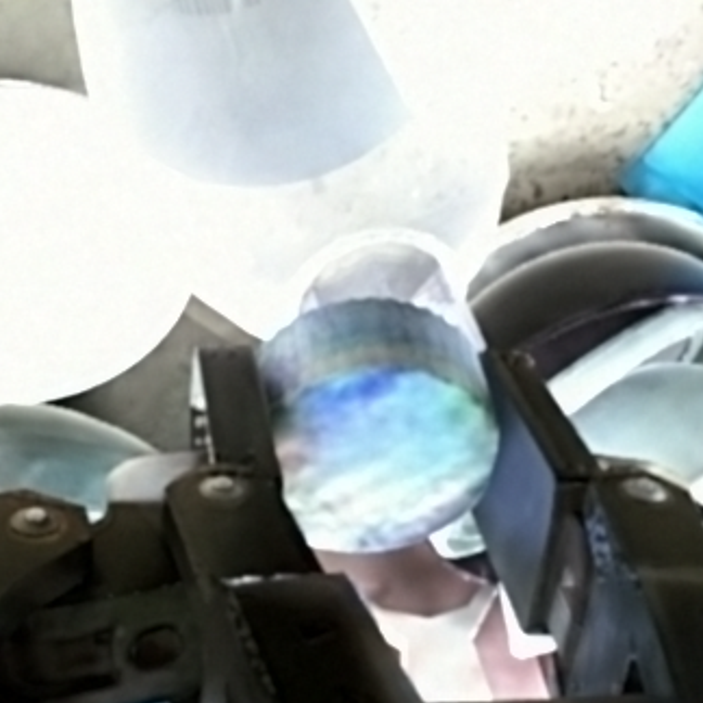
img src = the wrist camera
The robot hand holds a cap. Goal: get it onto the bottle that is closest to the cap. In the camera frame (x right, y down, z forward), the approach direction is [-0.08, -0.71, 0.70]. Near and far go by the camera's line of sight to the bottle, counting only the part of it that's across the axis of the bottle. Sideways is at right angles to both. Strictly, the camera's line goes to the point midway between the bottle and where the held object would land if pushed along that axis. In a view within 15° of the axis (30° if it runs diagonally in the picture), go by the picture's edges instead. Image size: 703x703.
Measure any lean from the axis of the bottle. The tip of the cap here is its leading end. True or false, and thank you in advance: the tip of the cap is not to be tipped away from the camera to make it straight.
True

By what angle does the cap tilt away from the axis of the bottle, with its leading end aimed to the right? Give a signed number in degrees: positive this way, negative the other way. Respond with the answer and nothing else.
3.8

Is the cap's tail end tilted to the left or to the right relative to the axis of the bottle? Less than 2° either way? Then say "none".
Left

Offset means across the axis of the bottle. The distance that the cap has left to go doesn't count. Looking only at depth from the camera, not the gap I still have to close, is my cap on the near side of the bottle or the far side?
It's on the near side.

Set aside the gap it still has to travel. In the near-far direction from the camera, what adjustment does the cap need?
Move it farther from the camera.

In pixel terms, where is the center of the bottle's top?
(397, 366)

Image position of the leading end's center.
(360, 395)

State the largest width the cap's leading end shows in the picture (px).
245 px

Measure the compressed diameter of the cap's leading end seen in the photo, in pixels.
185 px

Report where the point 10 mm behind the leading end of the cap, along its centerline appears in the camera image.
(370, 445)

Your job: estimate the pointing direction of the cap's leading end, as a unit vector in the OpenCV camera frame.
[0.01, -0.66, 0.75]

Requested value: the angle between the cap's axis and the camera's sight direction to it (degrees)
41.2°

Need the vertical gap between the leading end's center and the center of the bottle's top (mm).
16.7 mm

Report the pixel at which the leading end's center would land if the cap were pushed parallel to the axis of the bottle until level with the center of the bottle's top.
(334, 314)

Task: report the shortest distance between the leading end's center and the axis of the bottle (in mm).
15.7 mm
